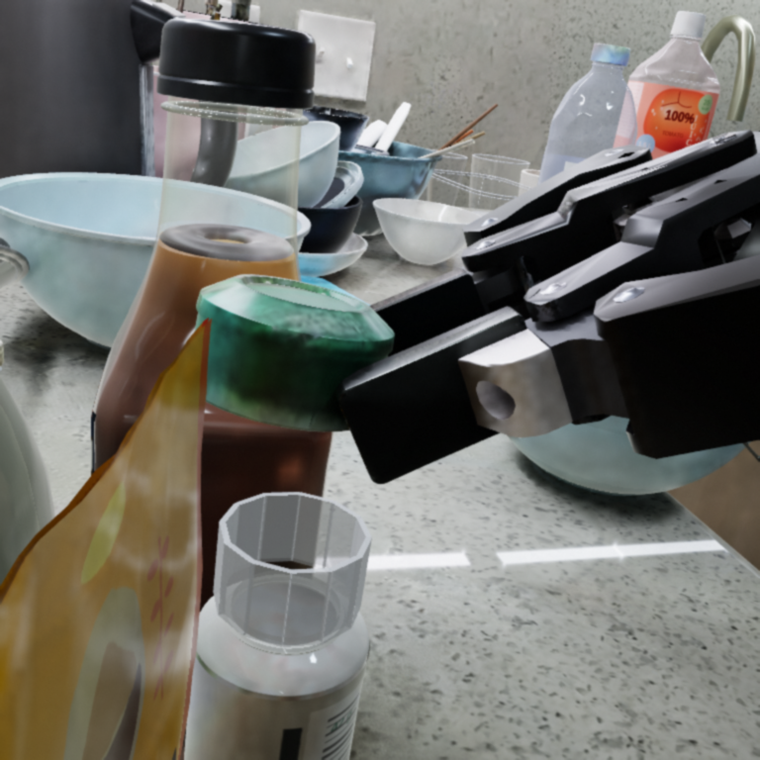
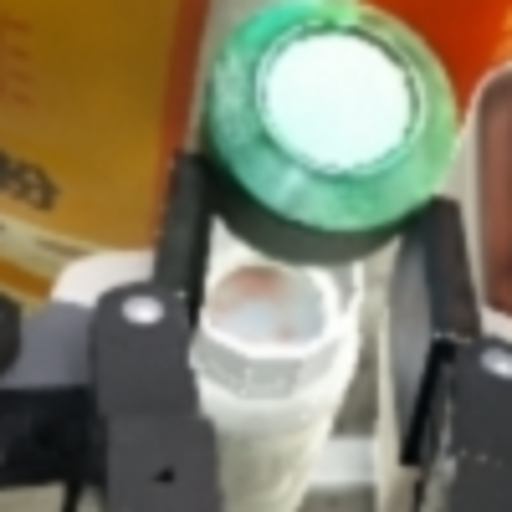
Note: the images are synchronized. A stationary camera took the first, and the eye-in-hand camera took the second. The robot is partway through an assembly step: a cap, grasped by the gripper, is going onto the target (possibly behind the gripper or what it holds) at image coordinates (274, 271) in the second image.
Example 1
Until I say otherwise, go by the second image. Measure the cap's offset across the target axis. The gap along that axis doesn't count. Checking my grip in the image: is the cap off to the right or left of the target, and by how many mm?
Right, 1 mm
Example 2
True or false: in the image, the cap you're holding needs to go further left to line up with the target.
True
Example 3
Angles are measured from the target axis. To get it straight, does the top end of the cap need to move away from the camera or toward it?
Away
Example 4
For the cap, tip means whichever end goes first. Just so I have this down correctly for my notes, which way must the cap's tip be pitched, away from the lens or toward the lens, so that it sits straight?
Toward
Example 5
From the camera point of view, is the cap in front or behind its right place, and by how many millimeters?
Behind, 7 mm
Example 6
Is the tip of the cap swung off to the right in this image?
No.
